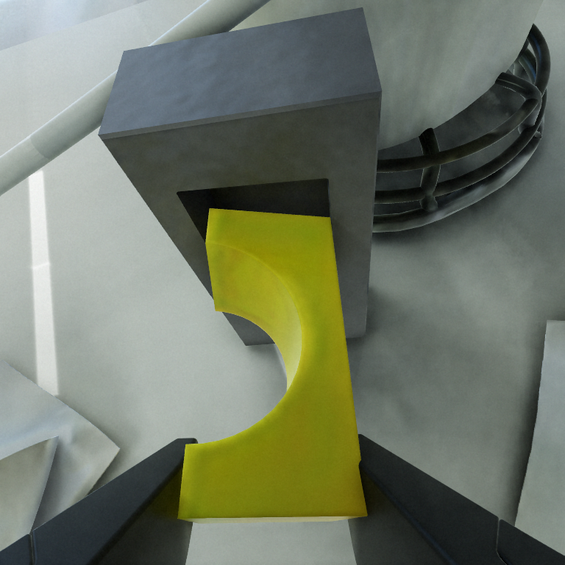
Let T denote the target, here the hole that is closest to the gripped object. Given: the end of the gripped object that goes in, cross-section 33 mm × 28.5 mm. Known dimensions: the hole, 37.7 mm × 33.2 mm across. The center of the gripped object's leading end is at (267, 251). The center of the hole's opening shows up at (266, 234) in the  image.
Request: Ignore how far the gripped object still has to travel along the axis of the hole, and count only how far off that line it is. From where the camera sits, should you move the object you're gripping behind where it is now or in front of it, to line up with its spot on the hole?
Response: In front

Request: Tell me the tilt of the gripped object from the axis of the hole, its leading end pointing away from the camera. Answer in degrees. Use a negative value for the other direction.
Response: 3

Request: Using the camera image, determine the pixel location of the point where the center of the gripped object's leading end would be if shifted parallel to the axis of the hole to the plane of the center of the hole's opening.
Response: (267, 247)

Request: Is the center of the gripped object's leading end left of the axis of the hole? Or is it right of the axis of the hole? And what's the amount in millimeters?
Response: 0.3 mm right

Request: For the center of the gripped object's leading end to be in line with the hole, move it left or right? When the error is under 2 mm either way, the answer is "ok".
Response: ok

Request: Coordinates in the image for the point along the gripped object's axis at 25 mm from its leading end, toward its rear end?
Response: (268, 337)

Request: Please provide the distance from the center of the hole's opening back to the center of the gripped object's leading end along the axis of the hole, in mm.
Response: 1.3

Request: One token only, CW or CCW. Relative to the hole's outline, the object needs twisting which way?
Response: CCW

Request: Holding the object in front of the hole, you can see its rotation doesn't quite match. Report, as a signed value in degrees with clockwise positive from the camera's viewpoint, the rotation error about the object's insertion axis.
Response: +14 degrees

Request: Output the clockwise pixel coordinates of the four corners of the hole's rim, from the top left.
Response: (176, 192), (328, 172), (335, 265), (224, 276)
